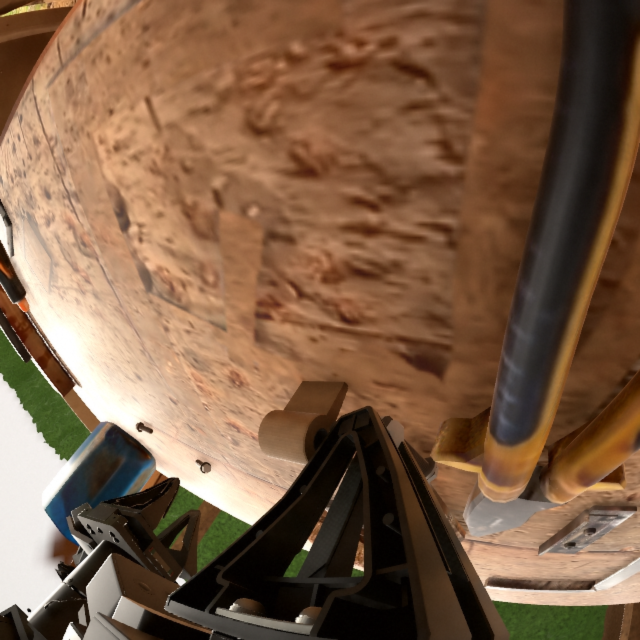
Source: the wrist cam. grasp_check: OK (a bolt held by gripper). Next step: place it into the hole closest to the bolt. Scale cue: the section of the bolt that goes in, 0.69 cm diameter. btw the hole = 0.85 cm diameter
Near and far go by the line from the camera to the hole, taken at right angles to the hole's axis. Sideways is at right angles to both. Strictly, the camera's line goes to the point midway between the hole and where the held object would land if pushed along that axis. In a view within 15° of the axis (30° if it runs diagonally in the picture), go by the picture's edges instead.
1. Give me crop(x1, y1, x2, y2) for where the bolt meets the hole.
crop(290, 360, 440, 510)
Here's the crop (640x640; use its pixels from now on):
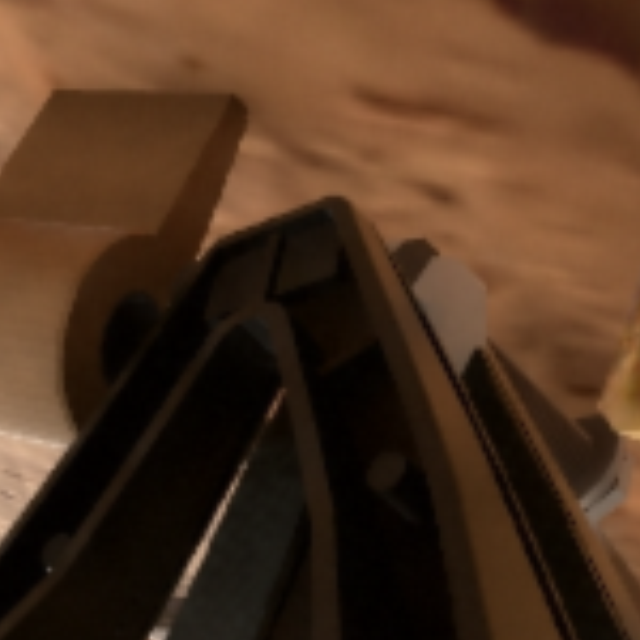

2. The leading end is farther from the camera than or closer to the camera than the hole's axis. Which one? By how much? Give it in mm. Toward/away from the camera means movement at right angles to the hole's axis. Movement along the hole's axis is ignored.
6.8 mm farther

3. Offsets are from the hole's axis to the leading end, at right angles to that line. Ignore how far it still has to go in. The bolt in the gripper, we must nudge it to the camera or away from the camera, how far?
To the camera, 6.8 mm.

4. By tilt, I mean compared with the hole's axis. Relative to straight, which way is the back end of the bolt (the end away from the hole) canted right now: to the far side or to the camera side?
Camera side

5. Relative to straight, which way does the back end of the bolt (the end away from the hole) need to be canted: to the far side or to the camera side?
Far side
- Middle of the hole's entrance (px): (133, 345)
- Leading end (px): (188, 298)
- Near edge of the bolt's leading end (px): (163, 294)
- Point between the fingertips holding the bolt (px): (334, 309)
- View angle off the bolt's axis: 52 degrees
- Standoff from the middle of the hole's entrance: 0.3 mm
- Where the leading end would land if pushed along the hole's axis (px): (185, 297)
